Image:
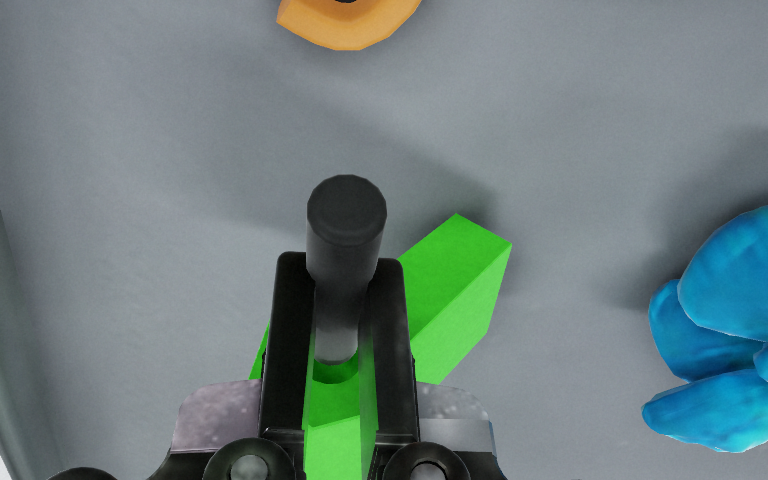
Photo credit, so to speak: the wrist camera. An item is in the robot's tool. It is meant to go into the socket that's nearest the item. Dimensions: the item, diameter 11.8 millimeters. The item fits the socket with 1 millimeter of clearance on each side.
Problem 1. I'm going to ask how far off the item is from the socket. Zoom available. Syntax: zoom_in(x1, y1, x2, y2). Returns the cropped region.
zoom_in(150, 130, 490, 470)
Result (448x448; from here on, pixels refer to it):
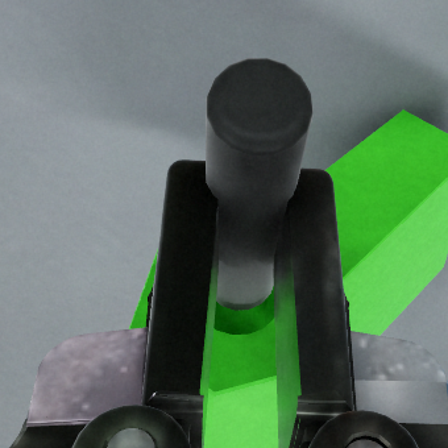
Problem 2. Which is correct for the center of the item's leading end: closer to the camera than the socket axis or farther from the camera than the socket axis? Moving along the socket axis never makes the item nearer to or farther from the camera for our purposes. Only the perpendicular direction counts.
farther
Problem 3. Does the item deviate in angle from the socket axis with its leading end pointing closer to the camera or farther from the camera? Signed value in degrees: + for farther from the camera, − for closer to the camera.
25
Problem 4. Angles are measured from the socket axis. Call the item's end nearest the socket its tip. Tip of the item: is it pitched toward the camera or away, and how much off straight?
Away, 25°
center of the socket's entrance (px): [237, 302]
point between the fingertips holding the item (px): [248, 214]
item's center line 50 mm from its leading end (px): [253, 163]
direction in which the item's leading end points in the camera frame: [-0.10, 0.41, 0.90]
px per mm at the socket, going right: 5.8
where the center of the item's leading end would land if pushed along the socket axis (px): [238, 292]
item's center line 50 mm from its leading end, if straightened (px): [261, 38]
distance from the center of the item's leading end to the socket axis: 2.2 mm
